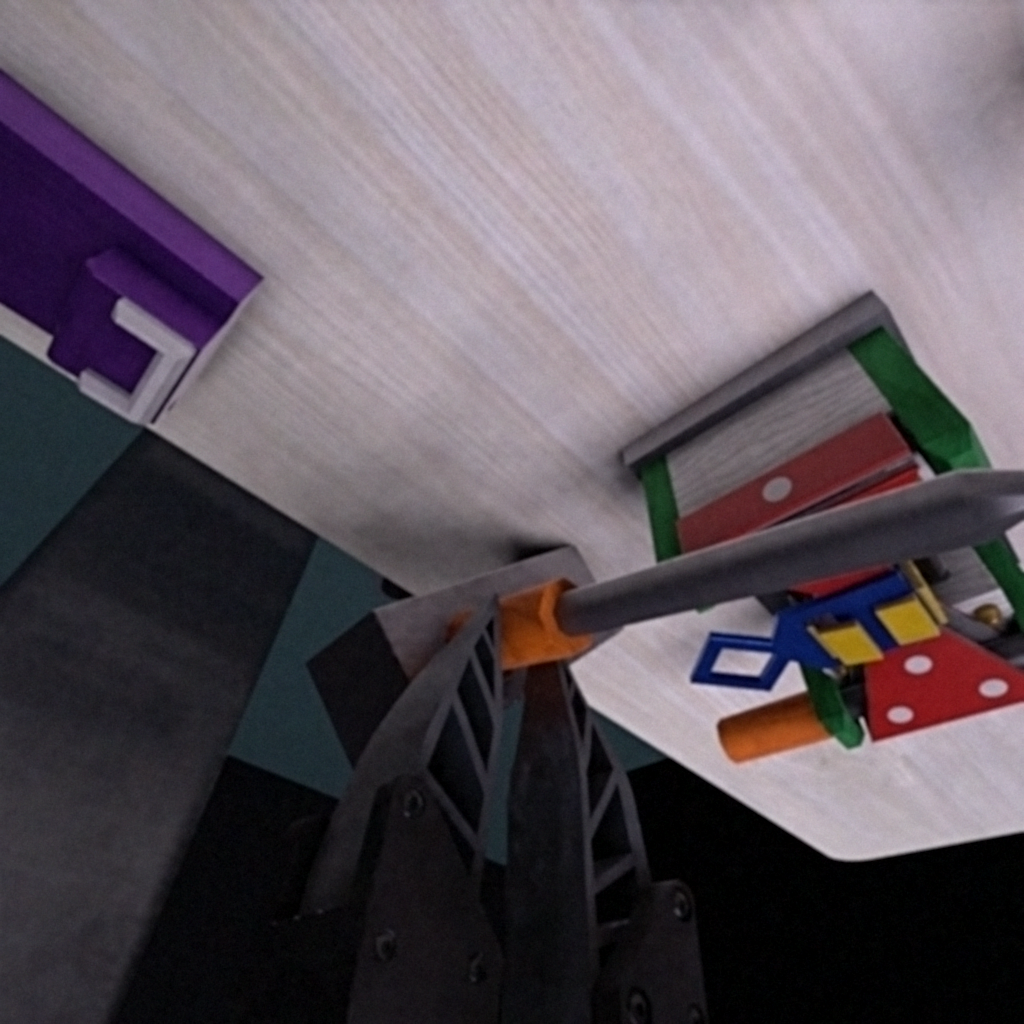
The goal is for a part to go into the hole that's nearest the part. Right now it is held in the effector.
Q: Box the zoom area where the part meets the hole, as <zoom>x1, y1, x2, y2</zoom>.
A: <zoom>380, 430, 670, 720</zoom>
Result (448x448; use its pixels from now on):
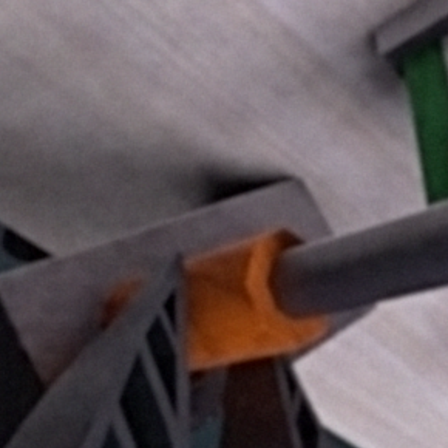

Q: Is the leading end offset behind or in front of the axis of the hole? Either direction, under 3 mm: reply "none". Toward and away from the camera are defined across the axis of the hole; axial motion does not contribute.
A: in front

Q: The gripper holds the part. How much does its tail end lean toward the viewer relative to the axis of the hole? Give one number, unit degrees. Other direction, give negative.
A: 12

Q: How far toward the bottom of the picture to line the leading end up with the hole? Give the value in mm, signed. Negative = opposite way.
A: 5

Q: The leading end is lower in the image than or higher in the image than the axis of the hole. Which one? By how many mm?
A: 5 mm higher

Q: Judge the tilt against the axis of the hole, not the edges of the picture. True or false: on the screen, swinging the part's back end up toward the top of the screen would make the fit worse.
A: False

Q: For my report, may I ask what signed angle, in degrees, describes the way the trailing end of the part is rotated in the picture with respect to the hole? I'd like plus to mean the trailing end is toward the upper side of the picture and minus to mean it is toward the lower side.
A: -10°
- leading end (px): (141, 327)
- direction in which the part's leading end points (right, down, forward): [-0.63, 0.31, 0.71]
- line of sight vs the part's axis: 37°
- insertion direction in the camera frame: [-0.67, 0.52, 0.53]
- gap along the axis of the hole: 4 mm
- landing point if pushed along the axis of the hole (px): (128, 335)
